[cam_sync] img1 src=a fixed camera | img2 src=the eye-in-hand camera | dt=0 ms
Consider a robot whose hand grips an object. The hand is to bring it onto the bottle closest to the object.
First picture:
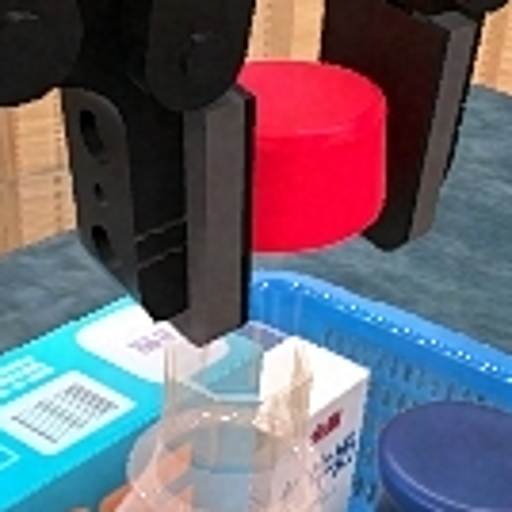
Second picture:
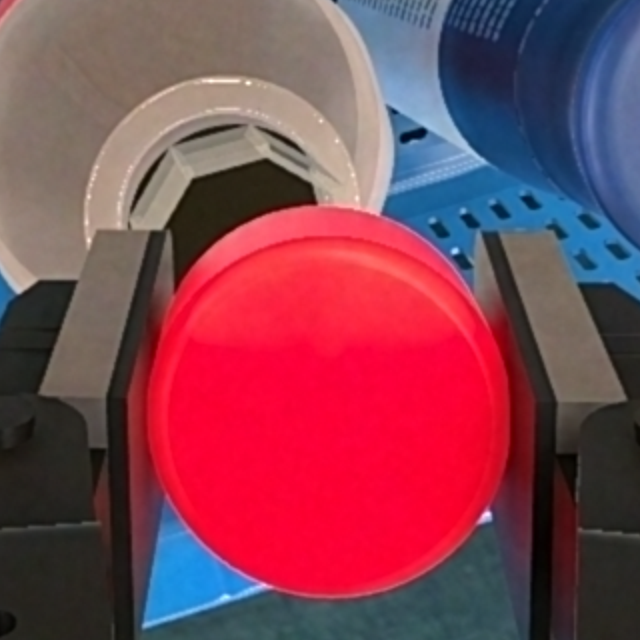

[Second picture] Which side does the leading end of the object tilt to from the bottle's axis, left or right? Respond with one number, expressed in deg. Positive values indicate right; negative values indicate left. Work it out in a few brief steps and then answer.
Leading end at (322, 365)
10 mm back along its center line: (326, 398)
If it were straight, that would be at (345, 400)
The difference has a component of 19.1 px left
At about 11.79 px/mm, that's 19.1 / 11.79 = 1.6 mm
Its back end leans asin(1.6 / 10) = 9° that way, so its leading end points right
So: +9
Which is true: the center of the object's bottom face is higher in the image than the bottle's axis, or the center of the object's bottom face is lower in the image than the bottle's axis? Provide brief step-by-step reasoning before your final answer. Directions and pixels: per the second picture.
Leading end at (322, 365), bottle at (252, 256)
Gap along the axis ≈ 27.2 mm
Pushed straight on, it lands at (271, 289)
Its miss has a component of 33.8 px down in the image
Scale that way ≈ 9.4 px/mm
Offset = 33.8 / 9.4 = 3.6 mm
So: lower
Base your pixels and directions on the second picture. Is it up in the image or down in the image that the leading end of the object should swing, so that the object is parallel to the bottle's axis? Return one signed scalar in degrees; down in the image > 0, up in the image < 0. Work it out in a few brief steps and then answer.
Leading end at (322, 365)
10 mm back along its center line: (326, 398)
If it were straight, that would be at (345, 400)
The difference has a component of 2.4 px up in the image
At about 11.77 px/mm, that's 2.4 / 11.77 = 0.2 mm
Its back end leans asin(0.2 / 10) = 1° that way, so its leading end points down in the image
So: -1
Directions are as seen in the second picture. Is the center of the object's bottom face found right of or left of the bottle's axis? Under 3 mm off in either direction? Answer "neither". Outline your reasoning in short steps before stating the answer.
Leading end at (322, 365), bottle at (252, 256)
Gap along the axis ≈ 27.2 mm
Pushed straight on, it lands at (271, 289)
Its miss has a component of 18.7 px right
Scale that way ≈ 9.41 px/mm
Offset = 18.7 / 9.41 = 2.0 mm
So: neither
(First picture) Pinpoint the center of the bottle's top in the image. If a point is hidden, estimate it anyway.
(239, 357)
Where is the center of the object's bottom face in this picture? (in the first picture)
(280, 205)
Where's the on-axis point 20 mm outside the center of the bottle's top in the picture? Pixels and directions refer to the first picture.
(249, 243)
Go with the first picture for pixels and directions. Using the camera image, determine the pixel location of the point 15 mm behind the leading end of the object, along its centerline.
(276, 105)
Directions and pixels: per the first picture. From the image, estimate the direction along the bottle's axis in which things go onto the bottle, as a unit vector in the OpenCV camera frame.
[-0.15, 0.87, 0.47]
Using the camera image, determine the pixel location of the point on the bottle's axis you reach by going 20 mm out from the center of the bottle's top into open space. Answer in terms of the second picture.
(286, 305)
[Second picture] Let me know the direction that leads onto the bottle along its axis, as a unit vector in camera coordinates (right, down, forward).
[-0.12, -0.06, 0.99]
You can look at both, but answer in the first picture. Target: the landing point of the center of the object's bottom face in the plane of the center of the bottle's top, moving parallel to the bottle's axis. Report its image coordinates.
(263, 365)
